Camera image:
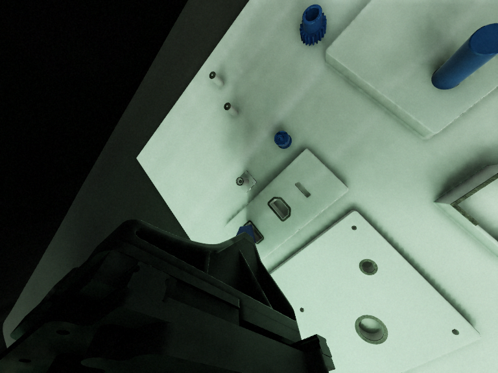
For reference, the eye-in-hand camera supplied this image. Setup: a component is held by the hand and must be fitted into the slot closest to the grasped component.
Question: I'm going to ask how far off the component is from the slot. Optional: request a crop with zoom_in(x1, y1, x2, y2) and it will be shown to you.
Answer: zoom_in(210, 180, 310, 280)
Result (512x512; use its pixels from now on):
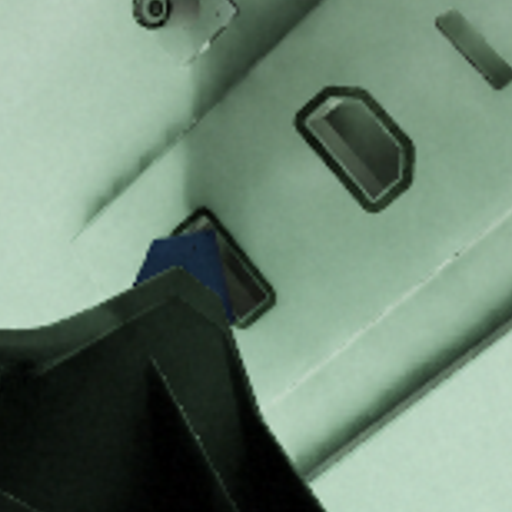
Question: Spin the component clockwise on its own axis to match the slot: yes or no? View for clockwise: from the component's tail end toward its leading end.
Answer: No
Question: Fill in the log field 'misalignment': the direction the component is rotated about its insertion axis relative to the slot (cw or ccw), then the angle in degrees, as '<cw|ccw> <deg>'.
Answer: cw 30
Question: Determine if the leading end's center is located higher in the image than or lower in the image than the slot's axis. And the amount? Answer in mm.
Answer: 2 mm lower
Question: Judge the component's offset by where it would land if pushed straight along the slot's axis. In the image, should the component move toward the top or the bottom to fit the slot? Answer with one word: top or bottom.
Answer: top
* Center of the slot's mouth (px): [221, 267]
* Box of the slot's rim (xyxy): [178, 217, 265, 318]
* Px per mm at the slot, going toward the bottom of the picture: 5.1
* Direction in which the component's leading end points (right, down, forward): [0.34, -0.04, 0.94]
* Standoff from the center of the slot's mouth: 1 mm
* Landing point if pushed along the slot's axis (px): [211, 275]
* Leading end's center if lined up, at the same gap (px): [218, 269]
